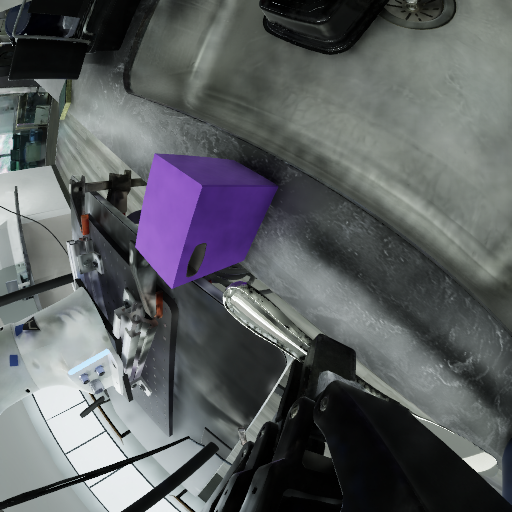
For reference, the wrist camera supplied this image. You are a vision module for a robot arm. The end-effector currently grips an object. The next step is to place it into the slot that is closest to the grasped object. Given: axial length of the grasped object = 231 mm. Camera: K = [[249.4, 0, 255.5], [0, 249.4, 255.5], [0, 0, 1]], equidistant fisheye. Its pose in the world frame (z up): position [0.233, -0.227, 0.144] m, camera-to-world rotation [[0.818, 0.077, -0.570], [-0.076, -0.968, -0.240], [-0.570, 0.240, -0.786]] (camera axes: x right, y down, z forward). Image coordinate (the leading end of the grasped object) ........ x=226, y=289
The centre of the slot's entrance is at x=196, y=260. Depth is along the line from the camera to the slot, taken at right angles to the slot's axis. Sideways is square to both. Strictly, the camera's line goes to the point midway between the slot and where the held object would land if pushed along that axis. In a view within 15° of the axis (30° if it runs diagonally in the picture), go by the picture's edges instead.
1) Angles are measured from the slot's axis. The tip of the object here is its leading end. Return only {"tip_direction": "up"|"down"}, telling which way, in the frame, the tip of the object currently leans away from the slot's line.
{"tip_direction": "down"}
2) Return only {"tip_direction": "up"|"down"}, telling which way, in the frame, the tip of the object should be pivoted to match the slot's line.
{"tip_direction": "up"}
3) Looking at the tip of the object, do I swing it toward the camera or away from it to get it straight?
Away
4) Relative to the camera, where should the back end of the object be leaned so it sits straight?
Toward the camera
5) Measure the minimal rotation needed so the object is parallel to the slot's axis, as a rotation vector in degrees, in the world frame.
[-2, -4, 1]
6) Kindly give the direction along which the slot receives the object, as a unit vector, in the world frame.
[-0.85, 0.53, 0.00]
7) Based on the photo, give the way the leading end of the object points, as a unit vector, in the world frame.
[-0.84, 0.54, 0.07]
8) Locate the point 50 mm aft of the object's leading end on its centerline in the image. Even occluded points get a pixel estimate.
x=304, y=350
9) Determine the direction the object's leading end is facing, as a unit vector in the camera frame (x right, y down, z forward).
[-0.77, -0.57, 0.29]
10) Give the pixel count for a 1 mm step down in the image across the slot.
1.8
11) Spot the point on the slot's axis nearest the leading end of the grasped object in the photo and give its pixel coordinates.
x=227, y=289
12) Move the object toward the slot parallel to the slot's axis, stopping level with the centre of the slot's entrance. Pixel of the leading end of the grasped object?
x=195, y=260
